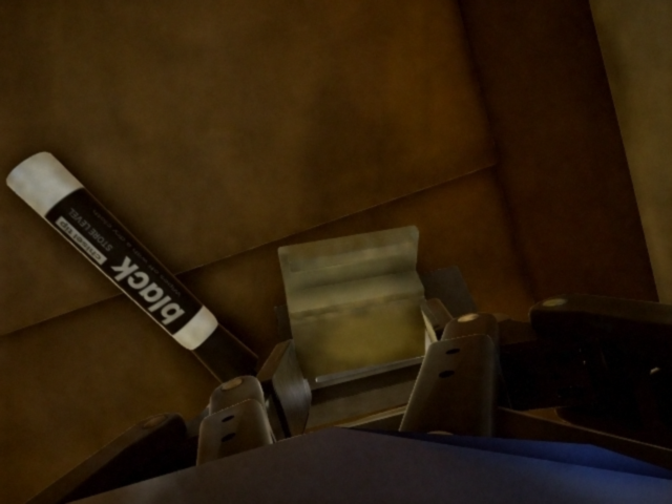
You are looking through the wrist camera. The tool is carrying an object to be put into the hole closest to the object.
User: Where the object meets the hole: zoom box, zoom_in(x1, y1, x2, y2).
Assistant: zoom_in(260, 244, 520, 504)
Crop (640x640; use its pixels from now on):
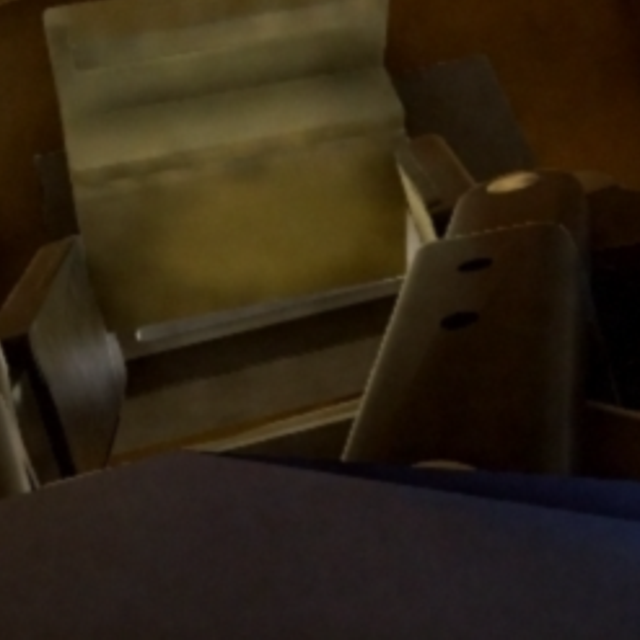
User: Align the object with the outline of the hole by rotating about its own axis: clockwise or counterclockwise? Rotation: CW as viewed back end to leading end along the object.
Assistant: Counterclockwise
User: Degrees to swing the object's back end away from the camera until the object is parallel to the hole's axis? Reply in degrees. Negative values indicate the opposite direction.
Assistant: -13.1
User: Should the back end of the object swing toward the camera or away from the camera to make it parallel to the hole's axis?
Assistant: Toward
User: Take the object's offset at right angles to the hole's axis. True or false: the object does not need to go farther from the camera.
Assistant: False
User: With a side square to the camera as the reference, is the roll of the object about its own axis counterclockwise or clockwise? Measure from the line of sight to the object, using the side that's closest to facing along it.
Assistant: Counterclockwise
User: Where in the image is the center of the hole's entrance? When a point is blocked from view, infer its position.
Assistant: [267, 242]
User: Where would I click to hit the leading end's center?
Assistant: [240, 251]
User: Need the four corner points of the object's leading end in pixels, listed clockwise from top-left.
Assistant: [81, 224], [365, 173], [409, 279], [98, 339]
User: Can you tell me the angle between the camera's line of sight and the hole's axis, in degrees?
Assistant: 24.1 deg
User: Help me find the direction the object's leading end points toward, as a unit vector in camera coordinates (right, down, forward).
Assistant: [0.05, 0.75, 0.66]
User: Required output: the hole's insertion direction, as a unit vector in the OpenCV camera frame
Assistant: [0.05, 0.58, 0.82]
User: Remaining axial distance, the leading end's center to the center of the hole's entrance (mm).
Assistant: 9.3 mm
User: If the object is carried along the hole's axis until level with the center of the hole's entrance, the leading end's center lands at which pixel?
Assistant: [241, 277]
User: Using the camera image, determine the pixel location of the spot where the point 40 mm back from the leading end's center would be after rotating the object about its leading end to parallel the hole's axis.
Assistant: [234, 106]
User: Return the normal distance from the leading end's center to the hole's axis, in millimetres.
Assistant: 6.9 mm
